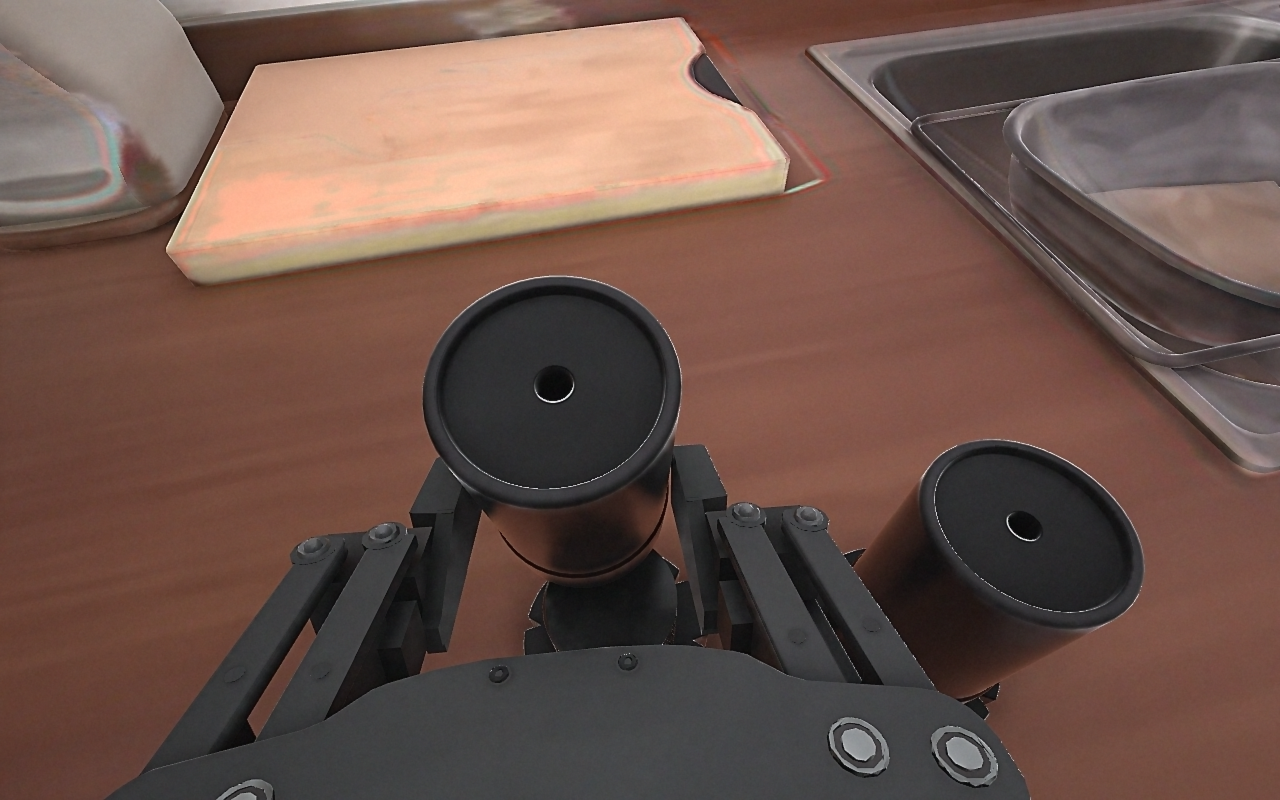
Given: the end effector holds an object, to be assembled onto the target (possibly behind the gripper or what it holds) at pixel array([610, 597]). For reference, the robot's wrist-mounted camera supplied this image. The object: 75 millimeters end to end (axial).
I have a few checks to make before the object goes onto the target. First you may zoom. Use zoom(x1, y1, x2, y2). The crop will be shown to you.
zoom(270, 140, 930, 800)
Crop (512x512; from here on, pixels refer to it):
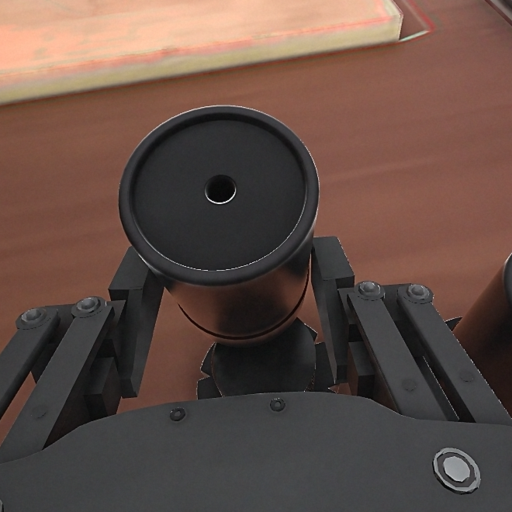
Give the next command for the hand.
Swing the object's top 13 degrees away from the camera, pivoting on its lower end. Shift the object 2 mm right and 23 mm towards the camera. Then guide it straight on.
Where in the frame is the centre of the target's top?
[264, 355]
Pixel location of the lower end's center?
[244, 283]
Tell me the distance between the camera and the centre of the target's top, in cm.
15.7 cm
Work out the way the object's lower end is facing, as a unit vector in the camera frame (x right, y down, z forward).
[-0.02, 0.43, 0.90]
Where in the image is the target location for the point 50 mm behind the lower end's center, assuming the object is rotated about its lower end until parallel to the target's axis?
[225, 192]
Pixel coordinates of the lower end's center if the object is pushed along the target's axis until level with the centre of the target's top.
[247, 296]
